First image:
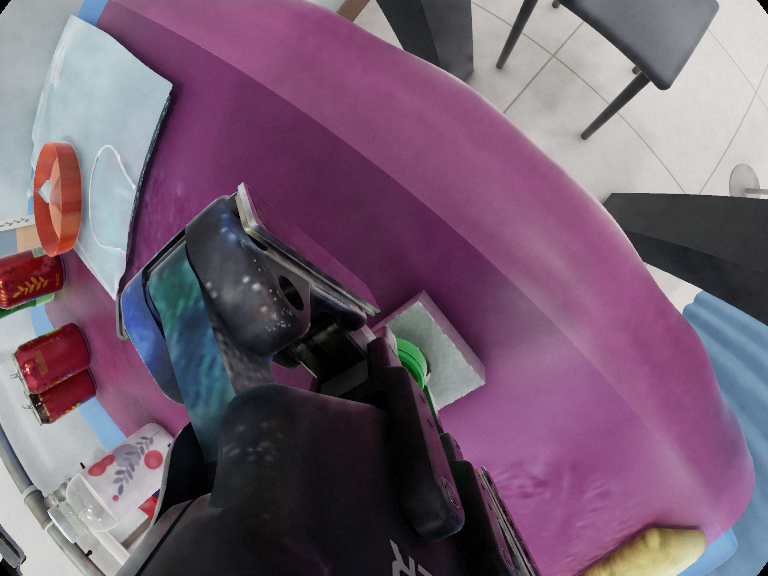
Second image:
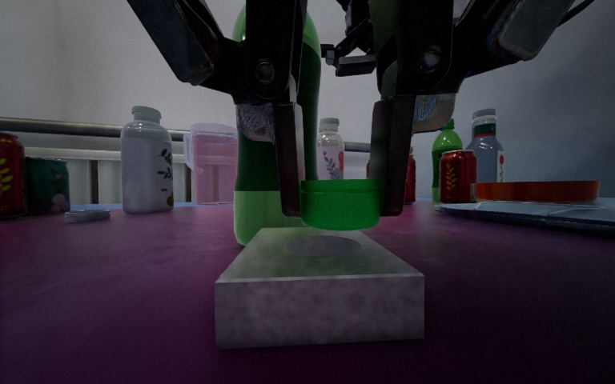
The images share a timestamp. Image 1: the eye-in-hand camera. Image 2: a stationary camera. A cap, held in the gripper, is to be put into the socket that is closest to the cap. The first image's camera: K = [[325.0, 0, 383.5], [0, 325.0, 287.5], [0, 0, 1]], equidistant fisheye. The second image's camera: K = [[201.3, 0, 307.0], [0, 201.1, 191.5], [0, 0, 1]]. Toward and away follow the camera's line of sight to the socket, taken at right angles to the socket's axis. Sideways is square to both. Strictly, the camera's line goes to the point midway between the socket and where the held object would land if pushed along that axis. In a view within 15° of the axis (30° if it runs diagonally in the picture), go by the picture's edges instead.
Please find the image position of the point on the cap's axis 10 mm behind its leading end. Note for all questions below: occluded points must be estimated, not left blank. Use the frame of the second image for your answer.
[338, 197]
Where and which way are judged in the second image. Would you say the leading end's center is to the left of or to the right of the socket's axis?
Right
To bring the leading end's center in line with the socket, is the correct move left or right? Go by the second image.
Left
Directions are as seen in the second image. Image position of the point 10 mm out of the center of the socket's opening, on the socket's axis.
[322, 219]
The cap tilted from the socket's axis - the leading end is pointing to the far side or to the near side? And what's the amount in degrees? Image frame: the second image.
1° to the far side
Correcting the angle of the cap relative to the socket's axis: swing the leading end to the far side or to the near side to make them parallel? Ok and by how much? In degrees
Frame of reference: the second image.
1° to the near side
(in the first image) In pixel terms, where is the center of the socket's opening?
[400, 368]
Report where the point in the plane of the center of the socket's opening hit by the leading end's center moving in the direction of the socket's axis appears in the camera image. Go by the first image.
[400, 355]
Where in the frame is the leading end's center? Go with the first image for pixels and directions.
[396, 364]
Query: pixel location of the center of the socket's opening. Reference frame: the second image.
[323, 244]
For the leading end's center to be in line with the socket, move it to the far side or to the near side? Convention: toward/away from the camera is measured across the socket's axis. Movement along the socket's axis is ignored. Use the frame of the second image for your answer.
Far side
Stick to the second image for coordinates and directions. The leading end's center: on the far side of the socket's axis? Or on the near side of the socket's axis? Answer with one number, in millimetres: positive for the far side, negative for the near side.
-3.6
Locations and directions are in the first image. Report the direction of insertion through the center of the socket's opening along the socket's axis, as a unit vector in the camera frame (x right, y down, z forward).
[0.27, -0.27, 0.93]
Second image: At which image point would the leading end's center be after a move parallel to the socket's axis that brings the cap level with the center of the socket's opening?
[339, 247]
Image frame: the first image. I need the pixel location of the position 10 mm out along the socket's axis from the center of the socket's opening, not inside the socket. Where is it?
[395, 378]
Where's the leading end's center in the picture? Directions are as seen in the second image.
[339, 223]
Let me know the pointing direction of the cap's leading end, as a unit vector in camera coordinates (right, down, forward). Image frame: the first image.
[0.24, -0.26, 0.93]
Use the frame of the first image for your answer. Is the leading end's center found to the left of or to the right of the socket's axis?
Left
